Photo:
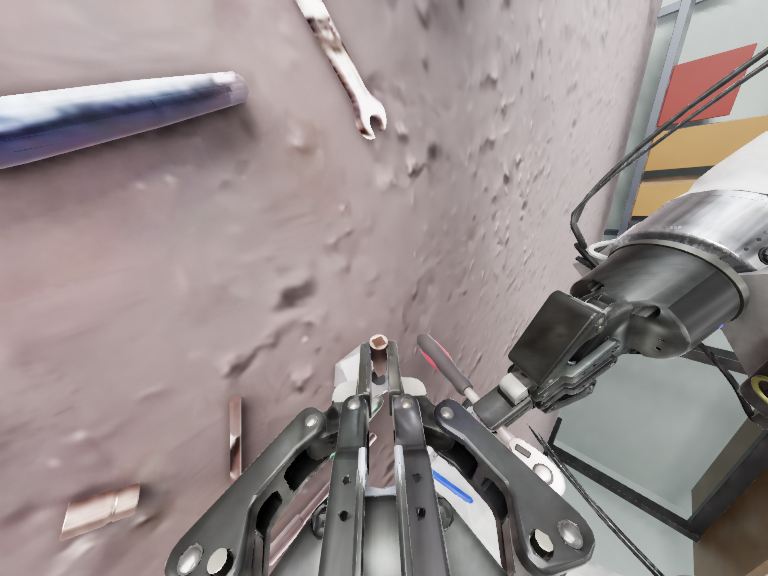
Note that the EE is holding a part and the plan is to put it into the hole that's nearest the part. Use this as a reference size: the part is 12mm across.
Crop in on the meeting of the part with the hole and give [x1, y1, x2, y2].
[300, 310, 400, 410]
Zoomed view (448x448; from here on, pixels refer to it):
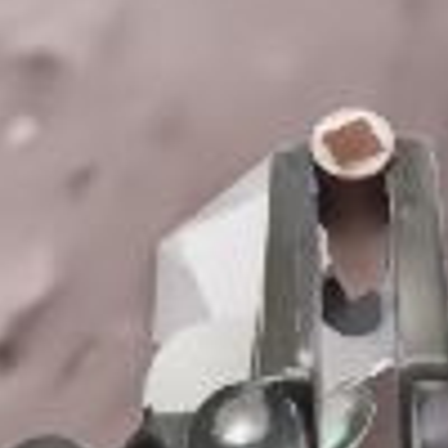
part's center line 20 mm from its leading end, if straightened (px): (369, 254)
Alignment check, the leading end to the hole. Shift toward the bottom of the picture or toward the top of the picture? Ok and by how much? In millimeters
down, 1 mm
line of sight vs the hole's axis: 9 deg
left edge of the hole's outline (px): (315, 294)
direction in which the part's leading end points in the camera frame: [0.01, 0.76, 0.65]
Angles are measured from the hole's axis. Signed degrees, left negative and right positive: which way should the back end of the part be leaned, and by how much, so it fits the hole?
+6°
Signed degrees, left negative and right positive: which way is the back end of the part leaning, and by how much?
-6°
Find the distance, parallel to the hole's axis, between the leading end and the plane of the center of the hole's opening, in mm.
Hard to tell from nearly end-on: roughly 10 to 30 mm. A look from the side would settle it.
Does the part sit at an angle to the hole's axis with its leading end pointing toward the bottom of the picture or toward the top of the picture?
down
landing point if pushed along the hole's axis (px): (352, 291)
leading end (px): (358, 277)
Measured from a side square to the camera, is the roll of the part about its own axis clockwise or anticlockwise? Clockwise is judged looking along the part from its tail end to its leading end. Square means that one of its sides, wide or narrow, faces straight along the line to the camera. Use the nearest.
anticlockwise
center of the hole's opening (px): (354, 295)
